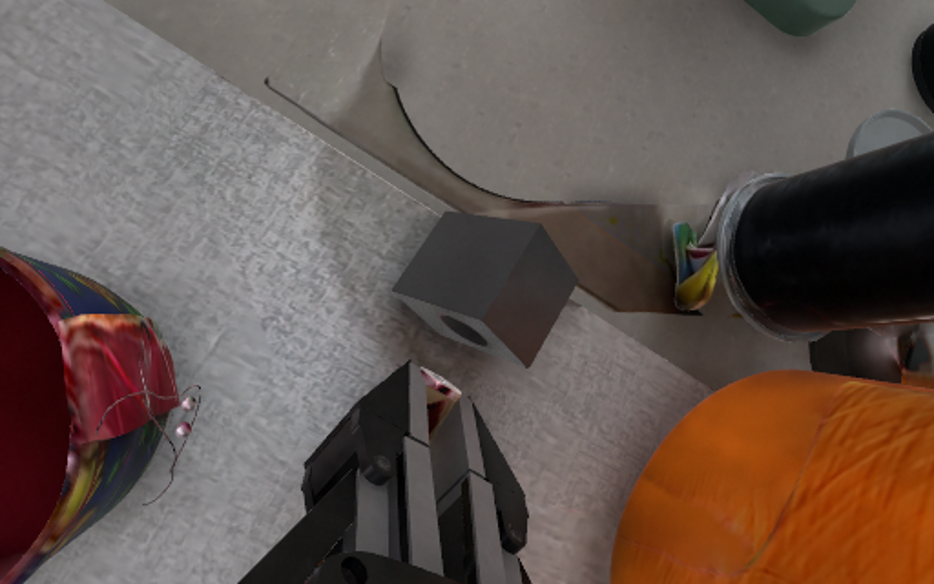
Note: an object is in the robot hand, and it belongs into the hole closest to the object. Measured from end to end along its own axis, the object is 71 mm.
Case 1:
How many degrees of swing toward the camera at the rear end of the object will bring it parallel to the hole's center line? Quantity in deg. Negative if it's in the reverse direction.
11
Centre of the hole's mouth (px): (463, 330)
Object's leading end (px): (440, 378)
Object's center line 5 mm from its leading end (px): (432, 391)
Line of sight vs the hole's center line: 78°
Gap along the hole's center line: 19.0 mm
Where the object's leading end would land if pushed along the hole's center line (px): (469, 331)
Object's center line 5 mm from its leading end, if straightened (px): (432, 391)
